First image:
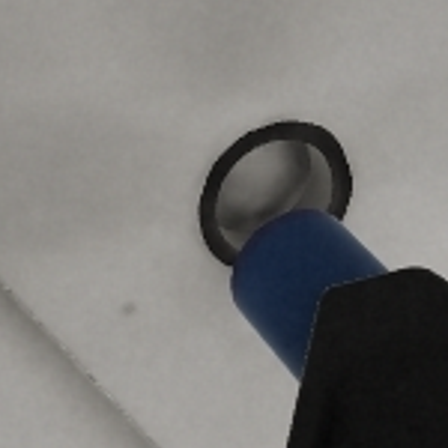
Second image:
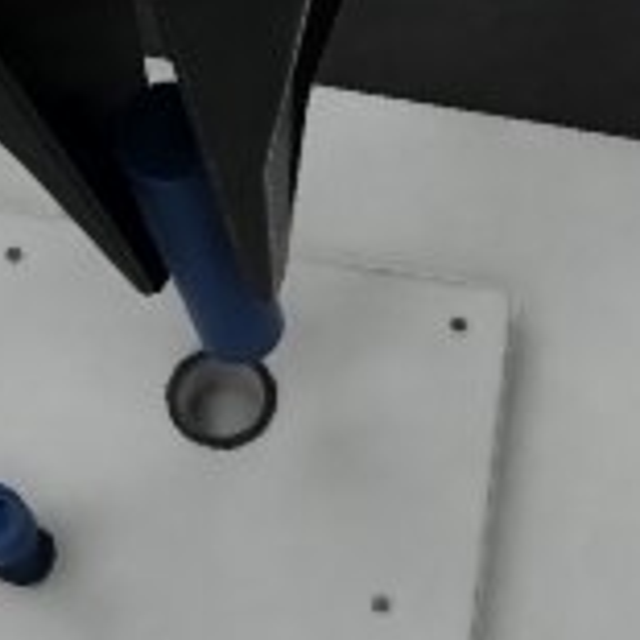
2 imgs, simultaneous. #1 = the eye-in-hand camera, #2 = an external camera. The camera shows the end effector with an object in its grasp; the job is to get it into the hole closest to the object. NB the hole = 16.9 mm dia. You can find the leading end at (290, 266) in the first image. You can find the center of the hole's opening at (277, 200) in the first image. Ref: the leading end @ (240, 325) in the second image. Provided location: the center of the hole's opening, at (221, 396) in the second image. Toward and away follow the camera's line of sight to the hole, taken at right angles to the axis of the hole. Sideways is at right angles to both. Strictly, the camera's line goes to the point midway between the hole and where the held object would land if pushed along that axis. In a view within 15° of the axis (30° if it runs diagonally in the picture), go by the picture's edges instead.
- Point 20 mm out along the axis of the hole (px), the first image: (342, 269)
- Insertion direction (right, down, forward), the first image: [-0.47, -0.47, 0.74]
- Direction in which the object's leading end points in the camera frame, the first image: [-0.52, -0.50, 0.69]
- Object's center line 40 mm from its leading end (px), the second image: (190, 181)
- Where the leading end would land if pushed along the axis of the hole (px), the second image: (251, 377)
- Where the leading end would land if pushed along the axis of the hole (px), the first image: (227, 196)
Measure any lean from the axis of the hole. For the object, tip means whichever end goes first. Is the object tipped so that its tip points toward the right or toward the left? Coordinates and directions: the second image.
Its tip points toward the right.
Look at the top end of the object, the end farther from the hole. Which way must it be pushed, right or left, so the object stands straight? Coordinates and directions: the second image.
Right
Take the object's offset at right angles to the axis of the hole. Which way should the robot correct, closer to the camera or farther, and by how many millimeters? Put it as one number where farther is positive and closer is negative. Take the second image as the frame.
-2.8 mm
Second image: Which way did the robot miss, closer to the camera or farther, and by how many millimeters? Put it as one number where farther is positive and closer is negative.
+2.8 mm
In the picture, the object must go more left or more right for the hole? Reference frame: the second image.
More left
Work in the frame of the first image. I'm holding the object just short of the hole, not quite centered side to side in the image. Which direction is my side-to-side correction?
Rightward.
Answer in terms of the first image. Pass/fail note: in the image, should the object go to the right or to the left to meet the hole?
To the right
